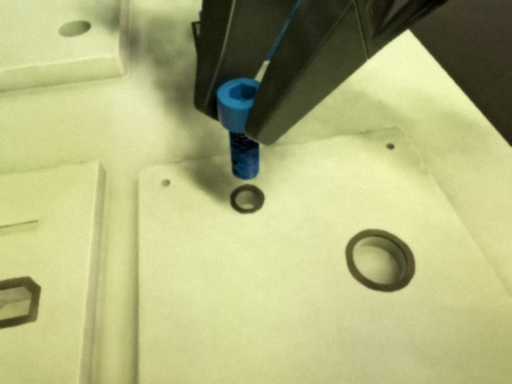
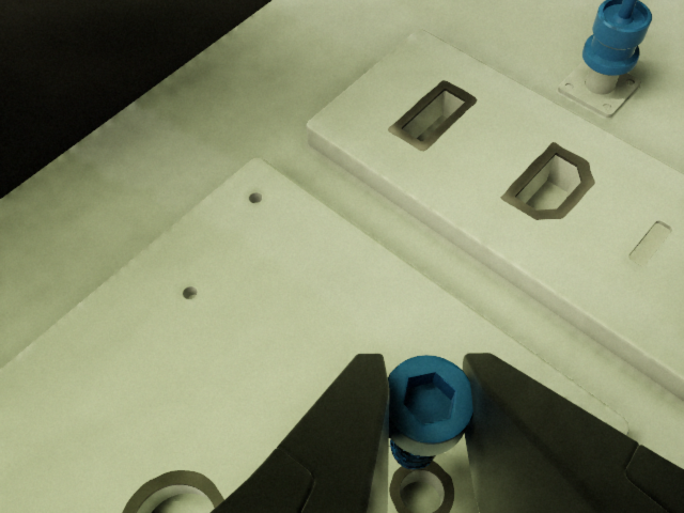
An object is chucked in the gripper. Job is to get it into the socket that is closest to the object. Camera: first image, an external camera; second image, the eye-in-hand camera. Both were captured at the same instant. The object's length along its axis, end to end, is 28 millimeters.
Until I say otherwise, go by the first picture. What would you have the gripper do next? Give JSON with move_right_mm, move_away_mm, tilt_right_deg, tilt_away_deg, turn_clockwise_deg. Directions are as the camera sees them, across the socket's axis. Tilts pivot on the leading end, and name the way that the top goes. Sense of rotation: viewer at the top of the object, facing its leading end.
{"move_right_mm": 0.0, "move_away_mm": 3.8, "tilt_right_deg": -1, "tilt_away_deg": -4, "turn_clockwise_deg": 0}
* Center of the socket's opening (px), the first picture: (247, 198)
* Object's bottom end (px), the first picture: (245, 170)
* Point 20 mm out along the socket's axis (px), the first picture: (245, 162)
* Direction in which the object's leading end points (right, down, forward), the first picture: [0.00, 0.64, 0.77]
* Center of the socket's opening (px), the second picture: (422, 491)
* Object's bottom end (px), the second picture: (413, 445)
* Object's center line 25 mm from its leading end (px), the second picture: (427, 404)
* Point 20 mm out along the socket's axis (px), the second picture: (428, 463)
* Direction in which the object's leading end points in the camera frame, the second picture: [0.01, 0.47, 0.88]
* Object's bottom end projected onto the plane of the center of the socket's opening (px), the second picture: (408, 476)
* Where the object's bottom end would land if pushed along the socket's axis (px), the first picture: (247, 207)
